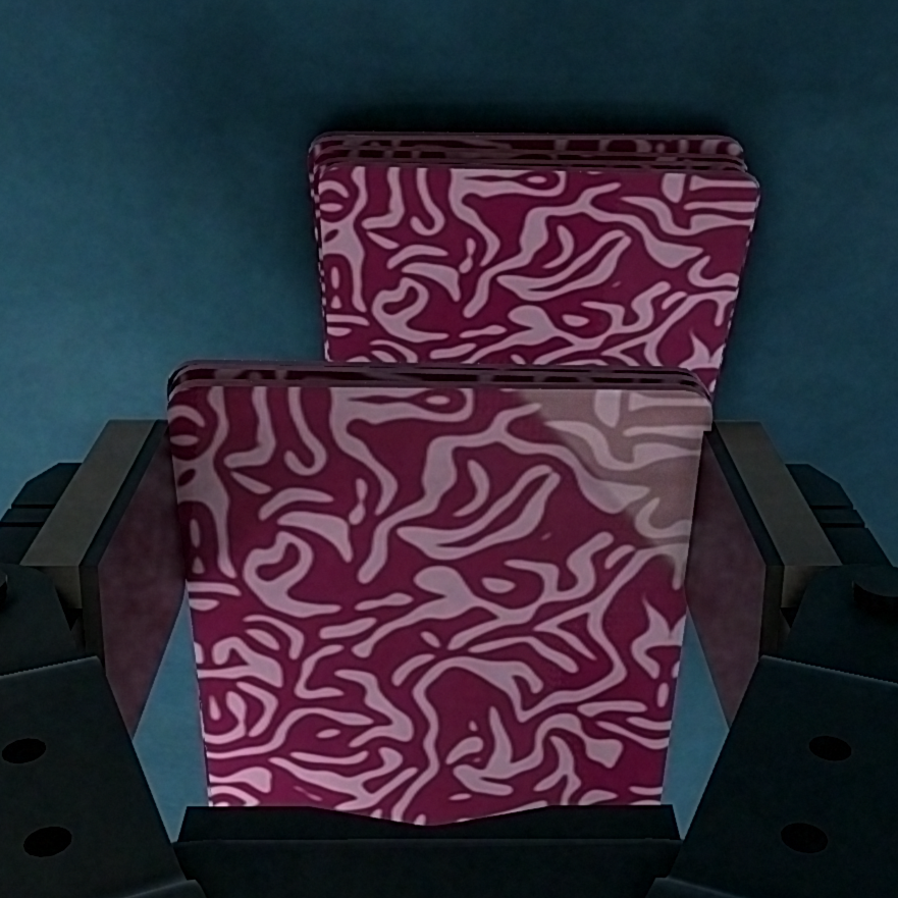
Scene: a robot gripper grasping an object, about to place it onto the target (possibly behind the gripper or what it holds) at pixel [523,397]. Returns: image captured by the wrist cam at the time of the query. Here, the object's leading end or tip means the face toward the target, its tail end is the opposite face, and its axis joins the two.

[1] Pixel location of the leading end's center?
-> (432, 656)
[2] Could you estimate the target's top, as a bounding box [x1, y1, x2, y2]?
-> [316, 162, 770, 570]
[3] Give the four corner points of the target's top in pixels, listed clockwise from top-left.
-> (316, 162), (770, 174), (676, 570), (339, 564)
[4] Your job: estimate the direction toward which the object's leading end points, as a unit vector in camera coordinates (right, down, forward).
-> [-0.02, -0.53, 0.85]
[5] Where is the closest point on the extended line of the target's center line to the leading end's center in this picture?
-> (534, 685)
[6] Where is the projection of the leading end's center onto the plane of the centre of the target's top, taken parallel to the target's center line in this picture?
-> (437, 366)
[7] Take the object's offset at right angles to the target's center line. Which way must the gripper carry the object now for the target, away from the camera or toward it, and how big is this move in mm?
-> Away from the camera, 7.0 mm.
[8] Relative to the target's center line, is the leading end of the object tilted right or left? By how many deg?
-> left, 1°
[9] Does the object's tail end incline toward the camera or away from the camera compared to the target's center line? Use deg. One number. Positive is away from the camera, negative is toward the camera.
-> -13
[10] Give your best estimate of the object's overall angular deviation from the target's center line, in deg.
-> 13°
